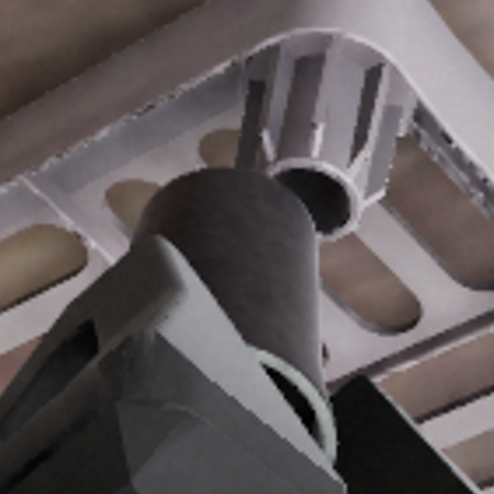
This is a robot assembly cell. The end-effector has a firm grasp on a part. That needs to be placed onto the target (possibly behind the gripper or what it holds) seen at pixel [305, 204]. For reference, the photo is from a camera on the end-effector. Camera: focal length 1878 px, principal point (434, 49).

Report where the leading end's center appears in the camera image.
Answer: (226, 239)
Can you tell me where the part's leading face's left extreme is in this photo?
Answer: (136, 222)
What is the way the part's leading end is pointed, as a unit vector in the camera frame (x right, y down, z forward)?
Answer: [-0.04, -0.46, 0.89]
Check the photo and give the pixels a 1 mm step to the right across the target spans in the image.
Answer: 8.0
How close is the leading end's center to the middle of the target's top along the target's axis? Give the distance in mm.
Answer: 4.9 mm
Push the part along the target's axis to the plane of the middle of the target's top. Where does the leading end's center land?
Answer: (233, 212)
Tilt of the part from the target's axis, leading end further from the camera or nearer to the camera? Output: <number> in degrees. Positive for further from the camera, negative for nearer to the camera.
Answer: 12
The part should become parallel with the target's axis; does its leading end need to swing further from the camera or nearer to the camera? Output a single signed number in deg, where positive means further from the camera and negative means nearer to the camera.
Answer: -12
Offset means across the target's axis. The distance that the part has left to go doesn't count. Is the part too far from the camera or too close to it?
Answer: Too far from the camera, by 4.2 mm.
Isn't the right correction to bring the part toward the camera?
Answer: Yes
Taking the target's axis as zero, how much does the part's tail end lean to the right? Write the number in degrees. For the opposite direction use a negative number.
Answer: 5
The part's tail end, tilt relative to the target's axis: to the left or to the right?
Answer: Right
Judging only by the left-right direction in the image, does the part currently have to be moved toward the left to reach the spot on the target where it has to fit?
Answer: No
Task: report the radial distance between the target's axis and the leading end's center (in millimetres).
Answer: 9.4 mm
